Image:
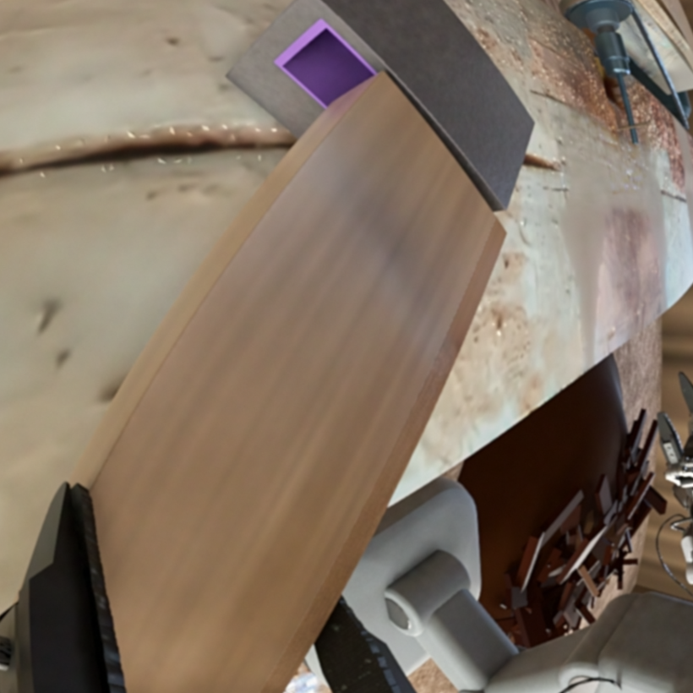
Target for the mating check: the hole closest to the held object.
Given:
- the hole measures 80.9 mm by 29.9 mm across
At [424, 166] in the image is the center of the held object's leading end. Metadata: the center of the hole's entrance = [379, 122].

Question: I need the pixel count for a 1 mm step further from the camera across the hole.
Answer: 1.7
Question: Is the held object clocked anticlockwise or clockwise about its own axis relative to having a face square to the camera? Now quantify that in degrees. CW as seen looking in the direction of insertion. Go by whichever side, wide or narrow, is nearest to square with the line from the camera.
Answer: Clockwise, 29.7°
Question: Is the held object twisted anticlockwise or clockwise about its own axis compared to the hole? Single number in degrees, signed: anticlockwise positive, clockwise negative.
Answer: 0.0
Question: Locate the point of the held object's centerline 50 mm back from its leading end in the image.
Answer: [366, 264]
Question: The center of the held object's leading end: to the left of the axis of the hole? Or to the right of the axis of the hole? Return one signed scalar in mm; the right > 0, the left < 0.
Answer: 22.9
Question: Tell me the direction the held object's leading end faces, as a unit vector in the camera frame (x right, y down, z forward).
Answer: [0.45, -0.83, 0.31]
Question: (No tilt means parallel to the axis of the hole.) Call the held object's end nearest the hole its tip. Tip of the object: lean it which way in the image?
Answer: Left
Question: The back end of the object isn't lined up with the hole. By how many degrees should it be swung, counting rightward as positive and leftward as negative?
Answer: +2.7°
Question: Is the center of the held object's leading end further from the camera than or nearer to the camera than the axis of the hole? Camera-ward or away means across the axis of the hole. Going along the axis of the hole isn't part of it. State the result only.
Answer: Further
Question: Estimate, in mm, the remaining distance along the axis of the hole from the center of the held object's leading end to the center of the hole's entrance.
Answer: 5.0 mm
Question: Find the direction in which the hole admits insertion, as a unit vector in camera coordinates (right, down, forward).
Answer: [0.43, -0.87, 0.26]
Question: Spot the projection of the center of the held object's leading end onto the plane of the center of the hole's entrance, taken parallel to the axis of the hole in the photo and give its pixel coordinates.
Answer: [428, 158]
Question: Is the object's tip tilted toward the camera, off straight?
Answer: No.
